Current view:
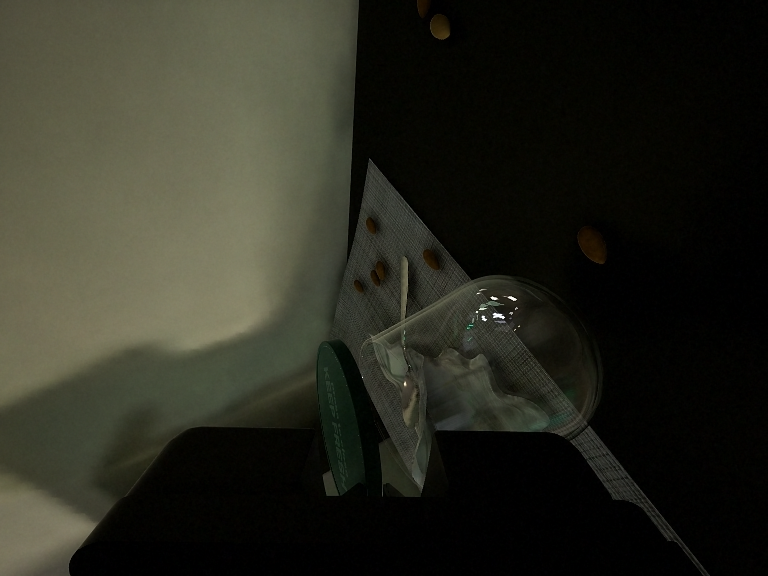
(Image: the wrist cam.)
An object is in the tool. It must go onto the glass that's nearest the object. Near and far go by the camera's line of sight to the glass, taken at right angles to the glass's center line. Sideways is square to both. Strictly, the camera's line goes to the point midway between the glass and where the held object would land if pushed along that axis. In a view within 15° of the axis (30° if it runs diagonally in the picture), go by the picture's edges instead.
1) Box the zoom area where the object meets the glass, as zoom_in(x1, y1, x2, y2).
zoom_in(240, 230, 580, 570)
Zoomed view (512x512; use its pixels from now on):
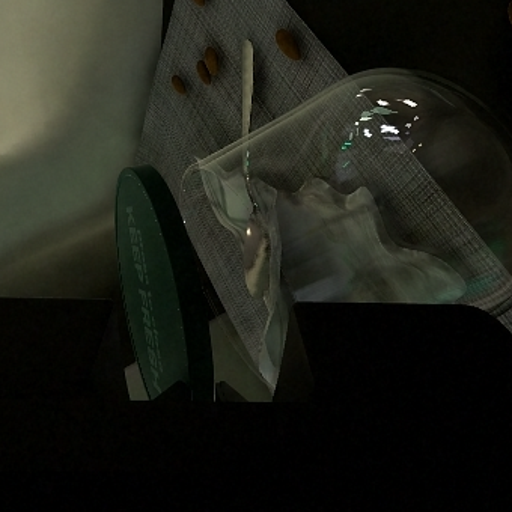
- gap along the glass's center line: 13.6 mm
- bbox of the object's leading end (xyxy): [131, 163, 214, 438]
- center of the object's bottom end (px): (163, 291)
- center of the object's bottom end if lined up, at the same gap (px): (193, 297)
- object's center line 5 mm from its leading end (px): (149, 294)
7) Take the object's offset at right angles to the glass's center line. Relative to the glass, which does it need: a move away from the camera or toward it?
toward
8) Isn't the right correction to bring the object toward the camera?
Yes
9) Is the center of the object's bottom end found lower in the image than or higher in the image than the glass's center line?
higher
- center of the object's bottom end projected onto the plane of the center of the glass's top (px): (198, 273)
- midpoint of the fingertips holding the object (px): (199, 395)
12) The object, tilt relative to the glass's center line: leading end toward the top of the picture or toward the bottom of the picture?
down
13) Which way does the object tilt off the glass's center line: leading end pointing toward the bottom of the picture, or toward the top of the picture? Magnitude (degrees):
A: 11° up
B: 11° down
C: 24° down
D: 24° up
B
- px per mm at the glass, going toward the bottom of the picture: 3.5
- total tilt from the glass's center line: 11°
